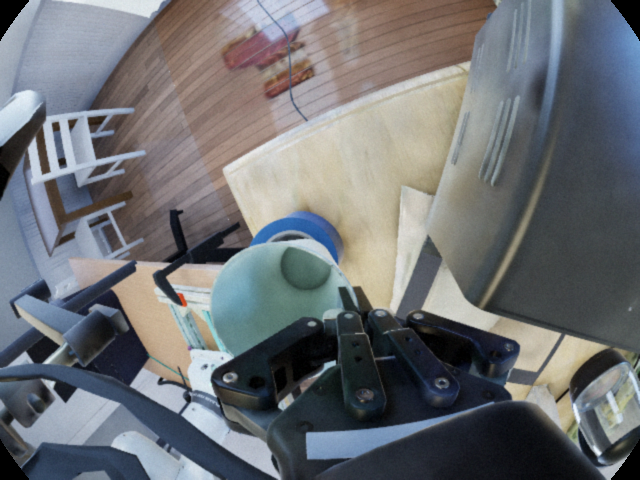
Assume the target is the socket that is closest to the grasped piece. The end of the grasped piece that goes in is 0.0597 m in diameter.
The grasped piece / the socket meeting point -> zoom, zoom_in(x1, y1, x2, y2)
zoom_in(230, 160, 400, 330)
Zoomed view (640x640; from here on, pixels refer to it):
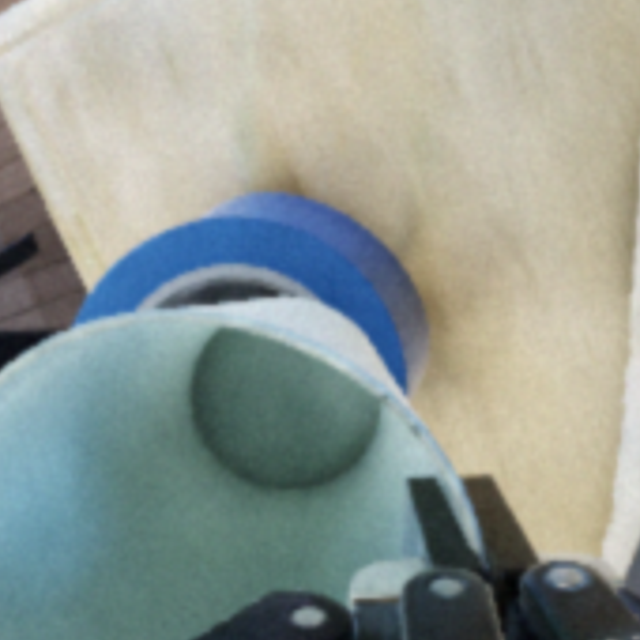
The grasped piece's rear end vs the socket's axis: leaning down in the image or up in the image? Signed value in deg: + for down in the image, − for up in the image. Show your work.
Leading end at (286, 396)
50 mm back along its center line: (261, 449)
If it were straight, that would be at (286, 397)
The difference has a component of 52.5 px down in the image
At about 4.42 px/mm, that's 52.5 / 4.42 = 11.9 mm
Its rear end leans asin(11.9 / 50) = 14° that way, so its leading end points up in the image
So: 14
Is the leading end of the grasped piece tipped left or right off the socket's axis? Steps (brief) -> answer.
Leading end at (286, 396)
50 mm back along its center line: (261, 449)
If it were straight, that would be at (286, 397)
The difference has a component of 25.6 px left
At about 4.43 px/mm, that's 25.6 / 4.43 = 5.8 mm
Its rear end leans asin(5.8 / 50) = 7° that way, so its leading end points right
So: right
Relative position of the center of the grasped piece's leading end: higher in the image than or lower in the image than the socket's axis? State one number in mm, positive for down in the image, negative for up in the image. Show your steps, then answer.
Leading end at (286, 396), socket at (232, 390)
Gap along the axis ≈ 7.1 mm
Pushed straight in, it lands at (286, 395)
Its miss has a component of 5.1 px down in the image
Scale that way ≈ 3.53 px/mm
Offset = 5.1 / 3.53 = 1.4 mm
So: 1.4
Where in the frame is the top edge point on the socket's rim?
(232, 276)
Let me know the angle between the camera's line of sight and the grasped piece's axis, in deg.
16
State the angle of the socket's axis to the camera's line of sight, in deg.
3
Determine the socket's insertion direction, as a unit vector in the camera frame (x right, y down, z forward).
[-0.06, 0.09, 0.99]
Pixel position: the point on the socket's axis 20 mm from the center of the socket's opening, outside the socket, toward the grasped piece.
(227, 390)
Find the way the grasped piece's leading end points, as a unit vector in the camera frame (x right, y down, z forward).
[0.06, -0.15, 0.99]
